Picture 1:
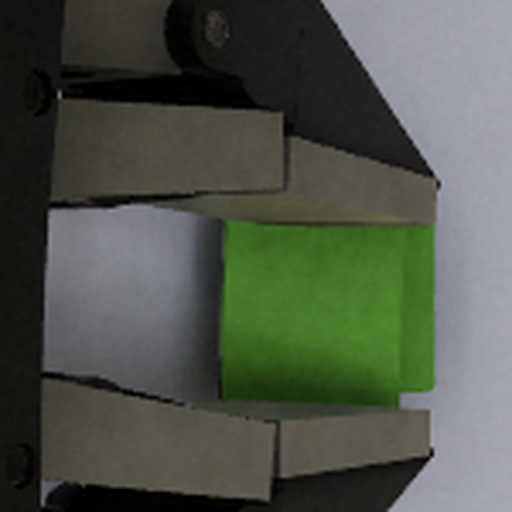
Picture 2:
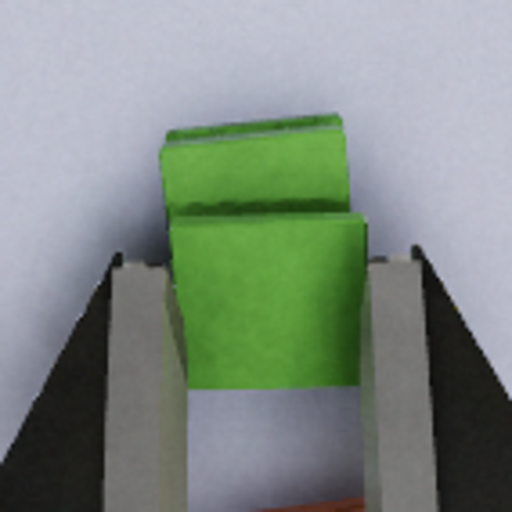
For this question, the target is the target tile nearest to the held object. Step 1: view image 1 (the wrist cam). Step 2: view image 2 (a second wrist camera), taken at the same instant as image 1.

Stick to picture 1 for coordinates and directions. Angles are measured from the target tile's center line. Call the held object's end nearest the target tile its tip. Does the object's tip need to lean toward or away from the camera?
It needs to lean toward the camera.
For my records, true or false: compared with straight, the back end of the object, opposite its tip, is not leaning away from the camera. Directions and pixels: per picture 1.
True
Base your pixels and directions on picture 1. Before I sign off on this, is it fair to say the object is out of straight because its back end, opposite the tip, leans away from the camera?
No
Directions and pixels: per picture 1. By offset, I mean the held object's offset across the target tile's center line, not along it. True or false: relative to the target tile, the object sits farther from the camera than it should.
False
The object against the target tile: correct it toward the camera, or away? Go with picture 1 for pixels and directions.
away
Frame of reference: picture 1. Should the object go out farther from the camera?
Yes
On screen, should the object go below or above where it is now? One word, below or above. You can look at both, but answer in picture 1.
above
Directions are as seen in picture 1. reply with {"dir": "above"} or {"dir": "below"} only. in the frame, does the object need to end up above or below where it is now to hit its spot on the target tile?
{"dir": "above"}
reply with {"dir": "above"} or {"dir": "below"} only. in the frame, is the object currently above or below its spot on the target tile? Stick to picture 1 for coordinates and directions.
{"dir": "below"}
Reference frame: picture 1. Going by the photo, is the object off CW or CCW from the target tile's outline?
It's off 3.5° CW.
